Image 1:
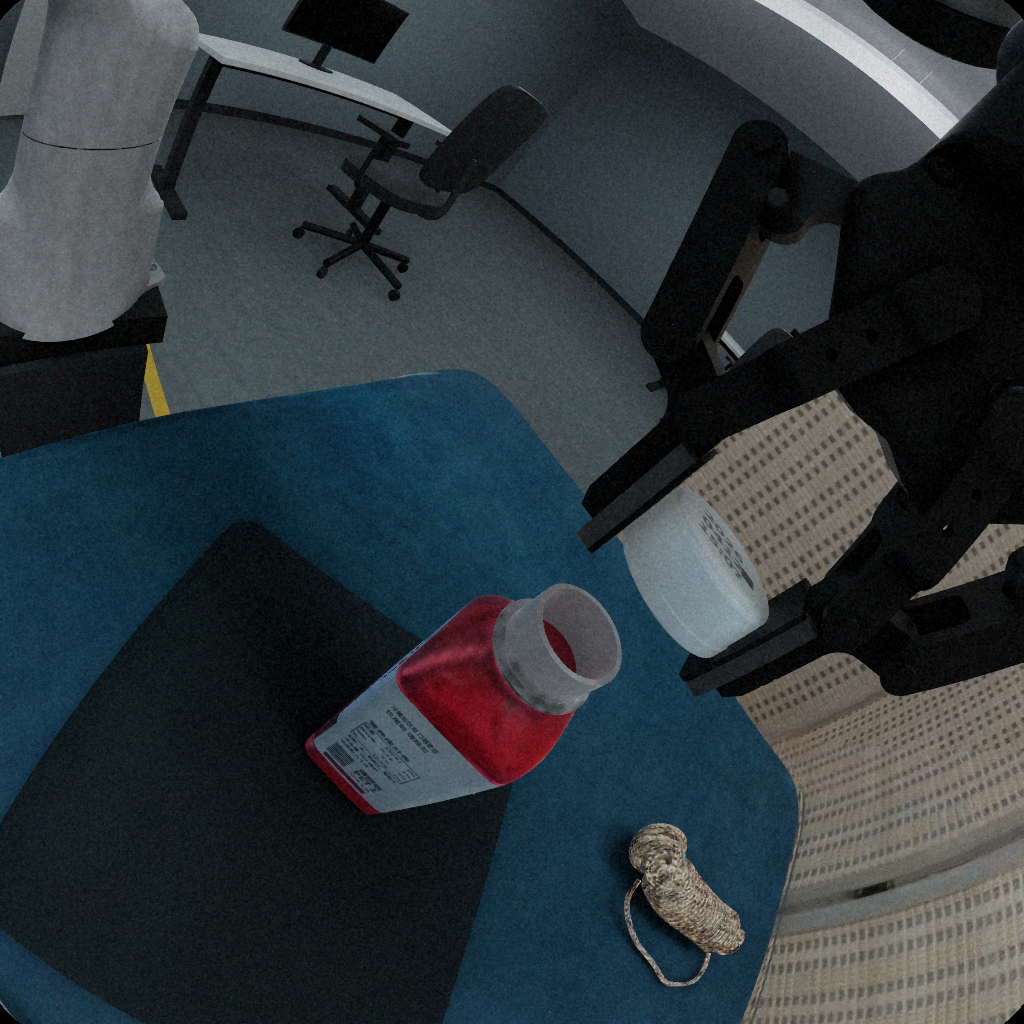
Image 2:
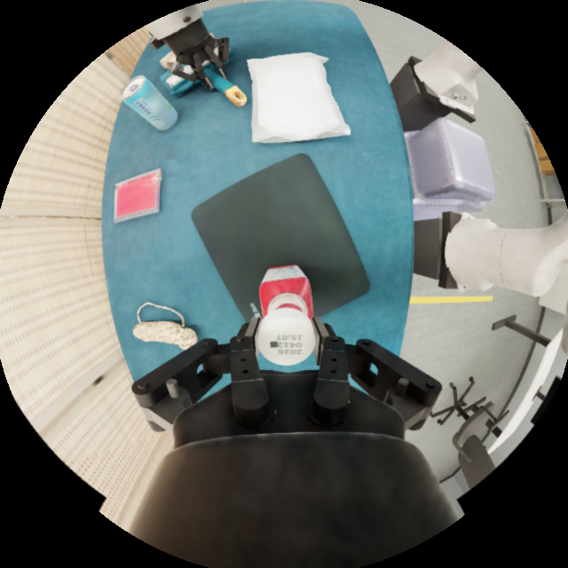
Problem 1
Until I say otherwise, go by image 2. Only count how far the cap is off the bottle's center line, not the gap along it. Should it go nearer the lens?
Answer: No
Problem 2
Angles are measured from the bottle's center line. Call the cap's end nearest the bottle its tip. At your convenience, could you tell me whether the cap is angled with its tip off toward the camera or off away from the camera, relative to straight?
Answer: Toward
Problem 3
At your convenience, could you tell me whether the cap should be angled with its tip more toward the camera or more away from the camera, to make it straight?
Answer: Away
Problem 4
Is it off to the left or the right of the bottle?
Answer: left
